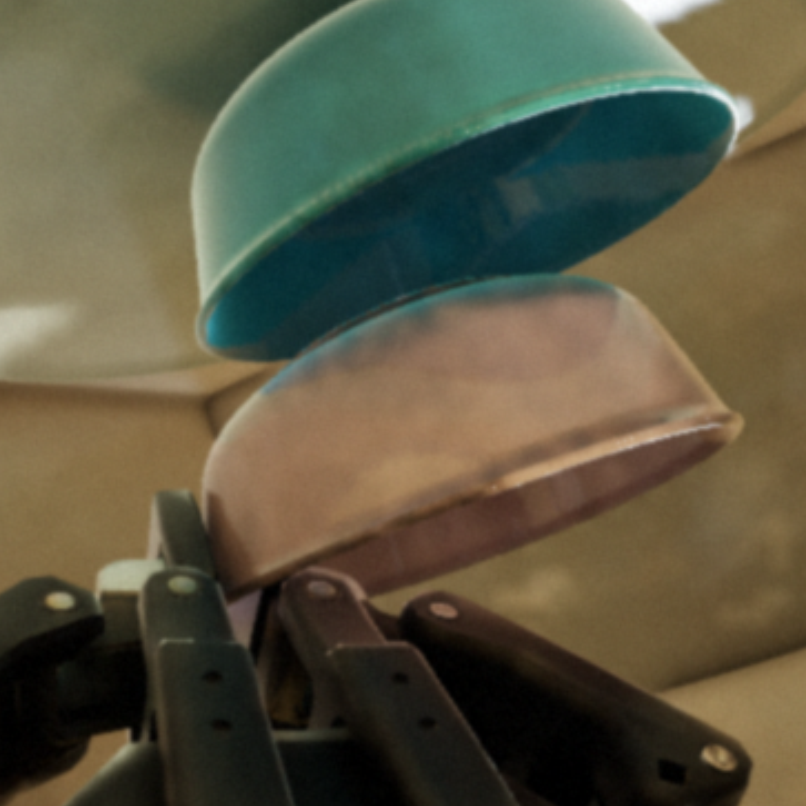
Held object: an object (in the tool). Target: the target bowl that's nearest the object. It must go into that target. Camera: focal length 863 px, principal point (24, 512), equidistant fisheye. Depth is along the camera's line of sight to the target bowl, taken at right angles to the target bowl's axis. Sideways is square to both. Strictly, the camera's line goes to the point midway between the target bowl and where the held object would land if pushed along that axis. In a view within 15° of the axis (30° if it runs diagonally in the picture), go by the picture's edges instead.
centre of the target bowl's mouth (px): (477, 247)
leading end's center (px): (408, 355)
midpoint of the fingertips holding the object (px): (197, 533)
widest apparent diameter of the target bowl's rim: 566 px
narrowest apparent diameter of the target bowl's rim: 159 px
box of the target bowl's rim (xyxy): [206, 89, 728, 360]
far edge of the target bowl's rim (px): (487, 303)
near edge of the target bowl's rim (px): (456, 141)
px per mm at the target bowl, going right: 5.0
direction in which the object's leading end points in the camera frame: [-0.23, -0.93, 0.27]
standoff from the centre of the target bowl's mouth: 1.20 cm
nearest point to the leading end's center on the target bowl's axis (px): (502, 304)
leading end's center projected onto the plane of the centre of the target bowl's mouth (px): (386, 303)

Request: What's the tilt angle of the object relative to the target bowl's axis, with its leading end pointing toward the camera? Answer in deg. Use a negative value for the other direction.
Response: -8.6

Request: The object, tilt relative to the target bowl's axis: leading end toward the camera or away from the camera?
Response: away

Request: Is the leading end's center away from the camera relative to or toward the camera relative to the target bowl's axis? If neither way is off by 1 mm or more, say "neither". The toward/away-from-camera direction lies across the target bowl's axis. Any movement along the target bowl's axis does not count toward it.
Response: away

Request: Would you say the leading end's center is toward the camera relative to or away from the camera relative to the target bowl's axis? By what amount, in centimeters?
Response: away, 1.39 cm

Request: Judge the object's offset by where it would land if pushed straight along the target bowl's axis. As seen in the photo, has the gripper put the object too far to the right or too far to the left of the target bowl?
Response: It has put it too far to the left.

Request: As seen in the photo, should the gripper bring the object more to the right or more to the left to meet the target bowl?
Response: It should bring it more to the right.

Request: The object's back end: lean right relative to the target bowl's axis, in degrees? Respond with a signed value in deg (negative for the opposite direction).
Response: +1.4
